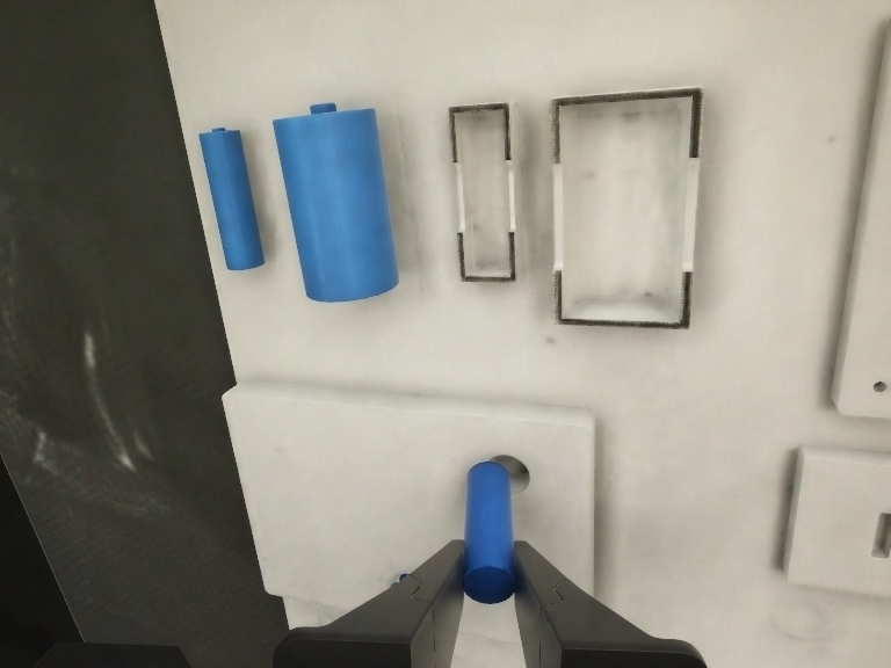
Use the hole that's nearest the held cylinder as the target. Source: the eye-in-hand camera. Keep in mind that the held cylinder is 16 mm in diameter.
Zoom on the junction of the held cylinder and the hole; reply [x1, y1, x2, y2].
[390, 430, 610, 650]
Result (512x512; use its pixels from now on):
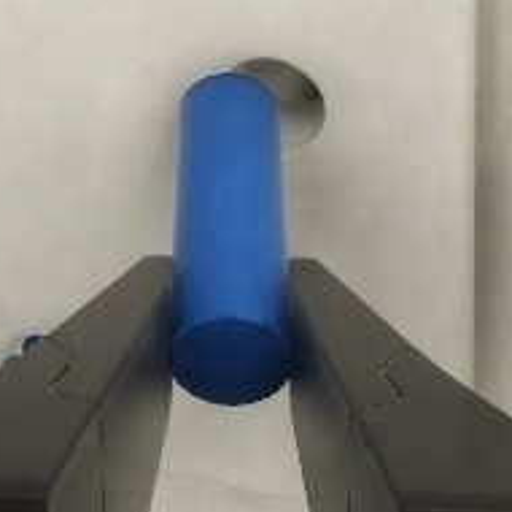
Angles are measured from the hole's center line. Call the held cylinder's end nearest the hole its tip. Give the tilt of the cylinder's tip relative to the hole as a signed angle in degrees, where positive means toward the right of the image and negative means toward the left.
-15°
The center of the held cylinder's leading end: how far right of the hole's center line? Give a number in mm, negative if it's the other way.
-5.6
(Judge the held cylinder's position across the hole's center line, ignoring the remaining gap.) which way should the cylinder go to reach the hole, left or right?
right
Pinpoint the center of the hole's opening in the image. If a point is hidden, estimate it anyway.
(271, 105)
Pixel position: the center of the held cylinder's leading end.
(228, 113)
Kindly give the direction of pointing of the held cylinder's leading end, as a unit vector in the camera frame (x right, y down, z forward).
[0.06, -0.42, 0.90]
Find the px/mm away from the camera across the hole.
5.2
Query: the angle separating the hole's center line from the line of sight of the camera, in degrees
36°
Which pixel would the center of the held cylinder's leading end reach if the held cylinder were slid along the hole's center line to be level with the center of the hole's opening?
(235, 97)
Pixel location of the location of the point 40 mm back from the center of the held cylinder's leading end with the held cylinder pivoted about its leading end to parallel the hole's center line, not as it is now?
(150, 284)
